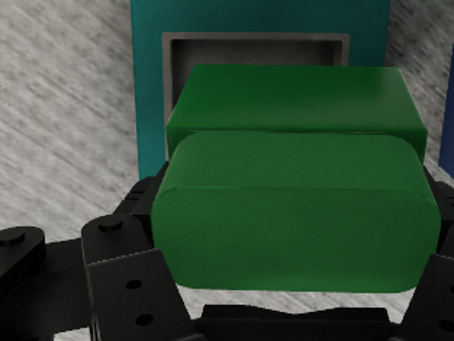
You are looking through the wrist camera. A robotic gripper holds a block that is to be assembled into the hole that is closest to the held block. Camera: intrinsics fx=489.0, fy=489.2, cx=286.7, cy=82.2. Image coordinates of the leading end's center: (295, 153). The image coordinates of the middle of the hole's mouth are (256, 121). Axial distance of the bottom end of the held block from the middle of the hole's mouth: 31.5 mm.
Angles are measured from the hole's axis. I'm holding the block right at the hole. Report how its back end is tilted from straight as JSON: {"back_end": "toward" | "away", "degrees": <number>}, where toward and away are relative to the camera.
{"back_end": "away", "degrees": 4.7}
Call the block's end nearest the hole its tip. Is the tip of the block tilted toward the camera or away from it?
toward
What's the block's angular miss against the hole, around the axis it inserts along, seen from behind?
2.5 degrees counterclockwise
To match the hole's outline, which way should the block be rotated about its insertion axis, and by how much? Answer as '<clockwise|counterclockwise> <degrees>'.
clockwise 2.5
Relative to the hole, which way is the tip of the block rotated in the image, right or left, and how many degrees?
Right, 12.8 degrees
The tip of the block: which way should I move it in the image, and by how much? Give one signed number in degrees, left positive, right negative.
12.8°
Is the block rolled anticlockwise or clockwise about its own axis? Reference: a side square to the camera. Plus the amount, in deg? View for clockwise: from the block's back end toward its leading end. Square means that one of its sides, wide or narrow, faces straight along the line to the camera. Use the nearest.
0.4° clockwise
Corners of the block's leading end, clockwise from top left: (192, 63), (401, 66), (382, 229), (205, 225)
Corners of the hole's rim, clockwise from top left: (169, 38), (342, 39), (331, 191), (173, 199)
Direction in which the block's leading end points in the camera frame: [0.02, -0.42, 0.91]
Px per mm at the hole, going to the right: 2.6
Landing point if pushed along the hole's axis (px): (280, 119)
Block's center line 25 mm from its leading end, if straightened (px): (311, 190)
